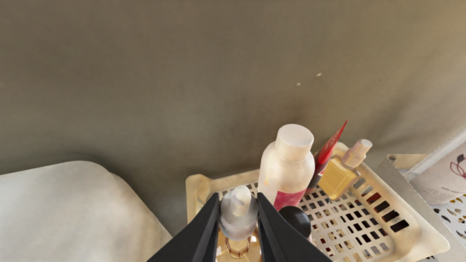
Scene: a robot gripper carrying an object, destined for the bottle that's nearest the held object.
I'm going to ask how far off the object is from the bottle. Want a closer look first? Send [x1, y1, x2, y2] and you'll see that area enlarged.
[180, 152, 290, 262]
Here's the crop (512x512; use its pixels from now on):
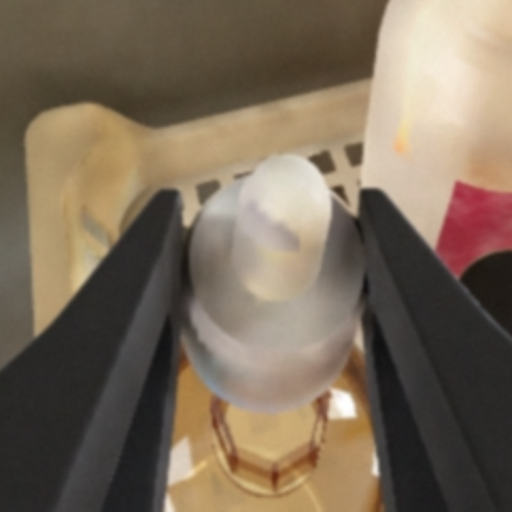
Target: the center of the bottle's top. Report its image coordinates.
[269, 398]
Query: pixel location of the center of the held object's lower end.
[267, 311]
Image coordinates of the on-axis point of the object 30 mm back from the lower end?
[268, 209]
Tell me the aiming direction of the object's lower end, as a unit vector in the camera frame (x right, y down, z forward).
[0.02, 0.74, 0.67]
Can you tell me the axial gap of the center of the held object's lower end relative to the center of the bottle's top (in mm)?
32 mm
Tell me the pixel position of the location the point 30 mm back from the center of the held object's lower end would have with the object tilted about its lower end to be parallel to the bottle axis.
[266, 206]
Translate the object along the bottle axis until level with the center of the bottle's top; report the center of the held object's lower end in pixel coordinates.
[268, 387]
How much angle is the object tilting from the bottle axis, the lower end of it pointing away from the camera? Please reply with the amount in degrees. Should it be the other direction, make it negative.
+1
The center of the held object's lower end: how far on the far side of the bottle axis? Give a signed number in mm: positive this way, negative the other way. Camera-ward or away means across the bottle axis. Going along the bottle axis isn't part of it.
+2
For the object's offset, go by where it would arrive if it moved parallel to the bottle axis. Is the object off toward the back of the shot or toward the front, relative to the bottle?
Toward the back
